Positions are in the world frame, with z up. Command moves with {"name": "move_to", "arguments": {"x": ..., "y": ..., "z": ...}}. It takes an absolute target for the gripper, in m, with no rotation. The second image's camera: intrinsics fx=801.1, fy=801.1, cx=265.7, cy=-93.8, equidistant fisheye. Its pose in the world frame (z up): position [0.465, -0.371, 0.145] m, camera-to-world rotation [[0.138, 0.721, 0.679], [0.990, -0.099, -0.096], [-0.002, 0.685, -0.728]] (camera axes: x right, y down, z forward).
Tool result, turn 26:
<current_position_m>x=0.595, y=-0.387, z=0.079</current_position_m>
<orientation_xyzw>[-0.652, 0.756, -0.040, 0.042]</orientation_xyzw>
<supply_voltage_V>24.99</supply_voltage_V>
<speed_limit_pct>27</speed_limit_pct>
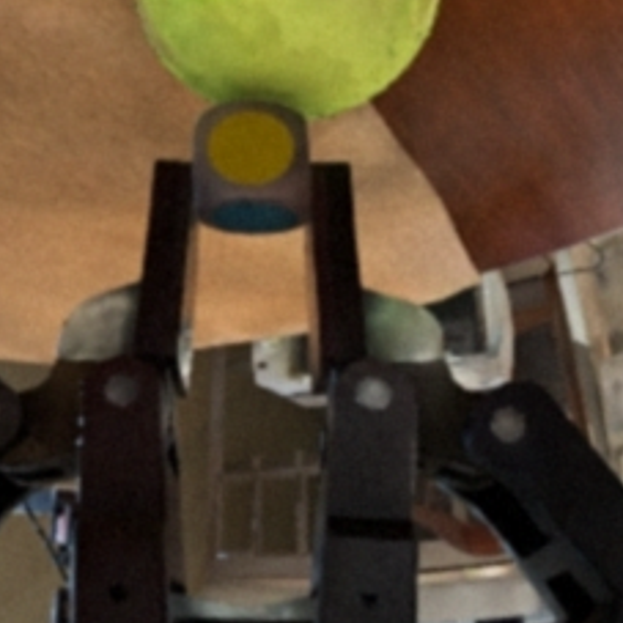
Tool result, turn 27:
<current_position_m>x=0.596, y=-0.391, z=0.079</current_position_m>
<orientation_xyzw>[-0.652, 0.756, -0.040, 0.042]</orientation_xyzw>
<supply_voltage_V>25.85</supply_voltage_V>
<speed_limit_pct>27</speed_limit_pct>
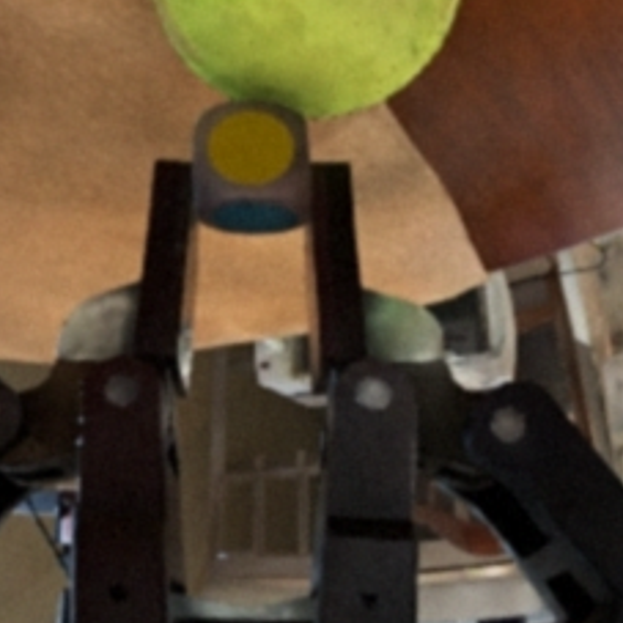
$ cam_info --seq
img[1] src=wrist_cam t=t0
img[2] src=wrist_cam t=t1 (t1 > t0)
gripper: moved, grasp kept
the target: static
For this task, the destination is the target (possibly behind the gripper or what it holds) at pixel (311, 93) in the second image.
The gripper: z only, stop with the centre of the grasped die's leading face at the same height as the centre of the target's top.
{"name": "move_to", "arguments": {"x": 0.596, "y": -0.391, "z": 0.076}}
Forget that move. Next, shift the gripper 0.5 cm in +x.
{"name": "move_to", "arguments": {"x": 0.601, "y": -0.391, "z": 0.079}}
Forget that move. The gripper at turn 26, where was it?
x=0.595, y=-0.387, z=0.079
